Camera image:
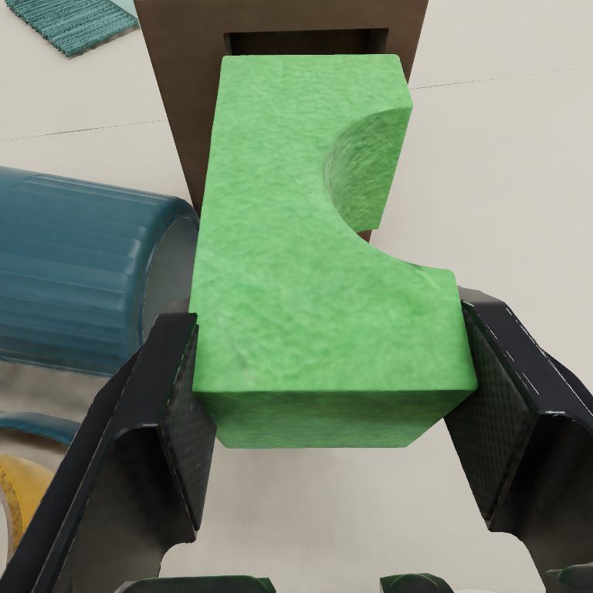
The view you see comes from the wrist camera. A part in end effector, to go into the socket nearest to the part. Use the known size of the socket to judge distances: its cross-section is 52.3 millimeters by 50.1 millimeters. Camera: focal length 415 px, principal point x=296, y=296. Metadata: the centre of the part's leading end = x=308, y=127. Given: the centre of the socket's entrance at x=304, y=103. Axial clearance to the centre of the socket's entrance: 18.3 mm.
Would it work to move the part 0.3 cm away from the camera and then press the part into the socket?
No. Tilt the part's tail end 3 degrees right, pivoting on its leading end. Then make that move, and slide it straight in.
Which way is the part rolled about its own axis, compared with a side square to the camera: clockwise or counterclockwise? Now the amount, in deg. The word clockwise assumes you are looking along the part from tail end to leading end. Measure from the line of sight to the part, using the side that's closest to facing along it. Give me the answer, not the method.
Clockwise, 4 degrees
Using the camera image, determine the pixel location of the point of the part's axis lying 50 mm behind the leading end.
x=313, y=246
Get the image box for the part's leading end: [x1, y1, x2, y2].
[222, 53, 398, 183]
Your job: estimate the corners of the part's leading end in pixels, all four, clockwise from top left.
x=222, y=54, x=398, y=53, x=371, y=182, x=241, y=183
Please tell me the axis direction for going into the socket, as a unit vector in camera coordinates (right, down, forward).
[-0.07, -0.85, 0.52]
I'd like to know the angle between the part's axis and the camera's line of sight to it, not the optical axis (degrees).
37 degrees
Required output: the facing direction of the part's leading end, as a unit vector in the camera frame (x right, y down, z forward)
[-0.01, -0.86, 0.52]
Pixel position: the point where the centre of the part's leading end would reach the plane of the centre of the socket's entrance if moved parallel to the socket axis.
x=304, y=95
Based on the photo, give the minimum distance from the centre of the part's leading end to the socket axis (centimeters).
0.3 cm
